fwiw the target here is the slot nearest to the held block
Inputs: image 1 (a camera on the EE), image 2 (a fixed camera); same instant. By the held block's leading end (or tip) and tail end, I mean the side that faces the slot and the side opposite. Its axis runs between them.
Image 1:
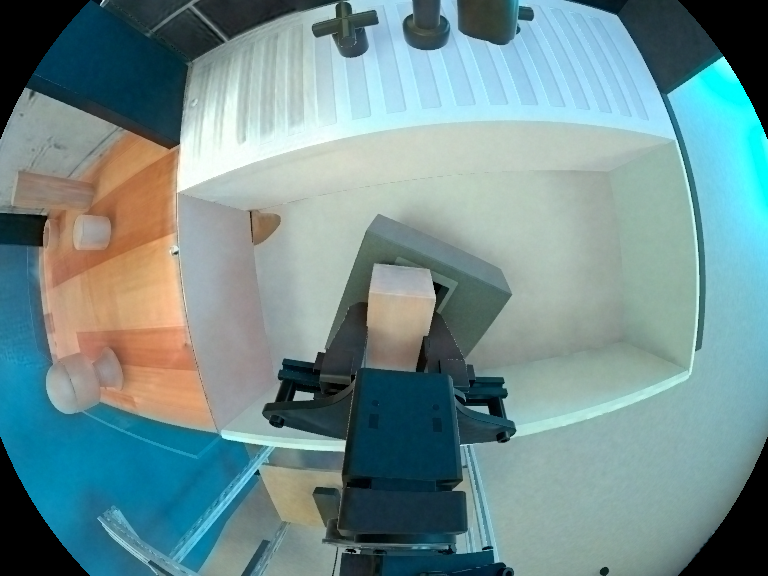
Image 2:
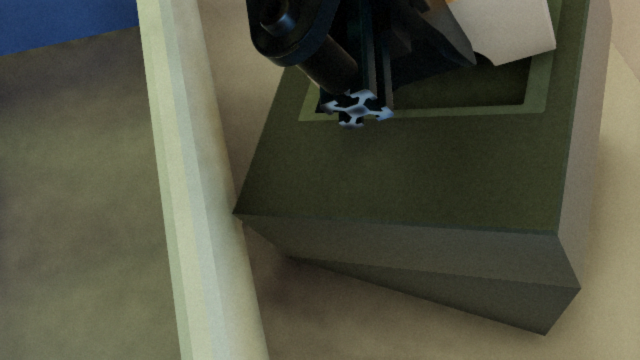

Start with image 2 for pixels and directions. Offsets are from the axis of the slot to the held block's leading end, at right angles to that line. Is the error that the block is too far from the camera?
Yes

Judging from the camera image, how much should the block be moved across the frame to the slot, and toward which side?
7 mm toward the left

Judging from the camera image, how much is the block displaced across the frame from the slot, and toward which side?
7 mm toward the right

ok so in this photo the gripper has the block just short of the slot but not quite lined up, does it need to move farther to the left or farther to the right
farther to the left

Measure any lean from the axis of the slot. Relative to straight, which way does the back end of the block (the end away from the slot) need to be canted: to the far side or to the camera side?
Far side

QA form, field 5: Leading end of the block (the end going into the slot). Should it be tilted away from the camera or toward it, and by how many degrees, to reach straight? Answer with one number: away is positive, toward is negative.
-7°

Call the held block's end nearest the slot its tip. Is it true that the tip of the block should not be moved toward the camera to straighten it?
No

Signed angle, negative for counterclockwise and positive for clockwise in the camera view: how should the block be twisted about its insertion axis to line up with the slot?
16°
